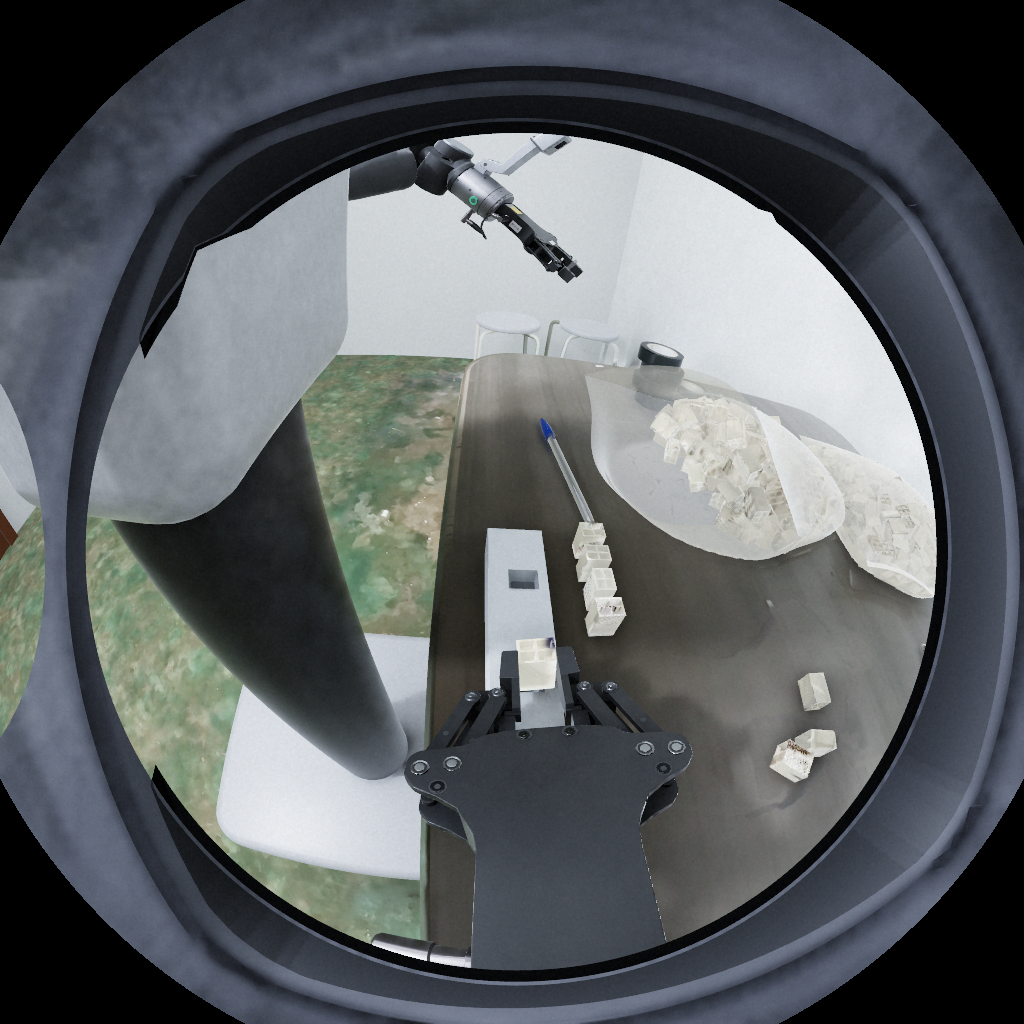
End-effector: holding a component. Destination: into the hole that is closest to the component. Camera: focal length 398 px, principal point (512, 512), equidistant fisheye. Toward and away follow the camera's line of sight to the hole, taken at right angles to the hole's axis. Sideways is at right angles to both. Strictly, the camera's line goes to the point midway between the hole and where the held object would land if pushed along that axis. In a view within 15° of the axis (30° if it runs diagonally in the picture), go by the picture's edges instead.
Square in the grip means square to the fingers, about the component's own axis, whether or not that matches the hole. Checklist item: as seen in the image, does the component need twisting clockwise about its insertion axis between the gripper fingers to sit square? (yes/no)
Yes
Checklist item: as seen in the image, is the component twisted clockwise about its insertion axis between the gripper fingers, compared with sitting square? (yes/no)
No
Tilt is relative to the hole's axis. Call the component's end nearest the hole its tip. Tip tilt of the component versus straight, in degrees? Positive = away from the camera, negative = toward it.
-6°
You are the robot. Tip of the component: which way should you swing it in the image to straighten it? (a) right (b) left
b
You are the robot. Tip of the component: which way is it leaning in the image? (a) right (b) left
a
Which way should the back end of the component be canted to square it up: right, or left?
It should be canted right.
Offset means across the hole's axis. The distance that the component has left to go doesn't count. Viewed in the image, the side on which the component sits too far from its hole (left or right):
Right
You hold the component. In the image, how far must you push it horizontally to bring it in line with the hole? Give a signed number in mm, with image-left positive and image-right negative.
+1.6 mm
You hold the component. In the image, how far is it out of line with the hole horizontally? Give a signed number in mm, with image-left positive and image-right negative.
-1.6 mm
